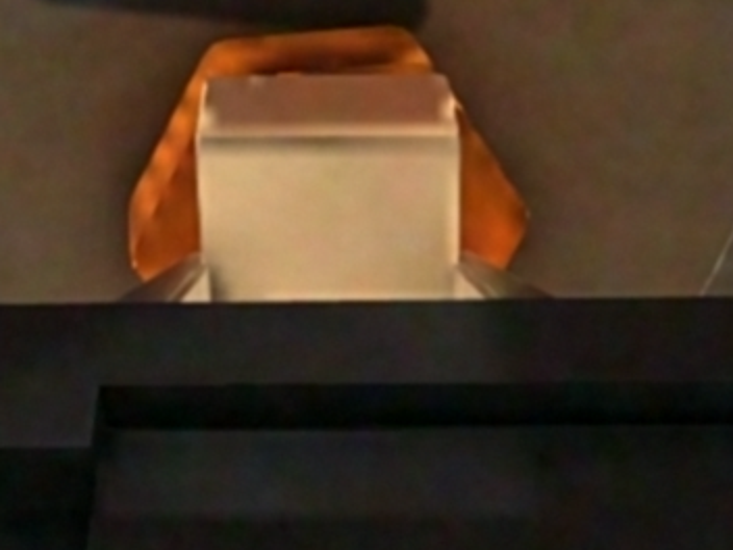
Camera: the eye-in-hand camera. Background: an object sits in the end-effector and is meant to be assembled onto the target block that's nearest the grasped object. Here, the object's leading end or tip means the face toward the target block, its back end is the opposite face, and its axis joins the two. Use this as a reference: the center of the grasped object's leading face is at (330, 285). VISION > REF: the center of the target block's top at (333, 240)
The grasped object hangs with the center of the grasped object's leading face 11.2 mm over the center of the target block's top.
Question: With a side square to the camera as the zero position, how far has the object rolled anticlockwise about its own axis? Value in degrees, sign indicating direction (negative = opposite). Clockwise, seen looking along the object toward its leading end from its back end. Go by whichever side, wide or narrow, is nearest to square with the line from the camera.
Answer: -1
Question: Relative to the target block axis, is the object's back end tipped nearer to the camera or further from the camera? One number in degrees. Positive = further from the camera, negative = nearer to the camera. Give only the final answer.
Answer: 3
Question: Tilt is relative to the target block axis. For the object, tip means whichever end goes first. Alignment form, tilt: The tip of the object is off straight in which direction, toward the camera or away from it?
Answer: The tip is off straight by 3° toward the camera.
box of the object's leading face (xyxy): [204, 69, 447, 483]
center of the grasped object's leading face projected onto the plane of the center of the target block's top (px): (315, 241)
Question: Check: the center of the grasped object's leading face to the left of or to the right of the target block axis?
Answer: left
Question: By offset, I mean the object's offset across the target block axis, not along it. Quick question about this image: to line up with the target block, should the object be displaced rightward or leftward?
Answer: It should be displaced rightward.
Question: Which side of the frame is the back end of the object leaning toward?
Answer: Left
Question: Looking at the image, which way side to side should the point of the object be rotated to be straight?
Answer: Left
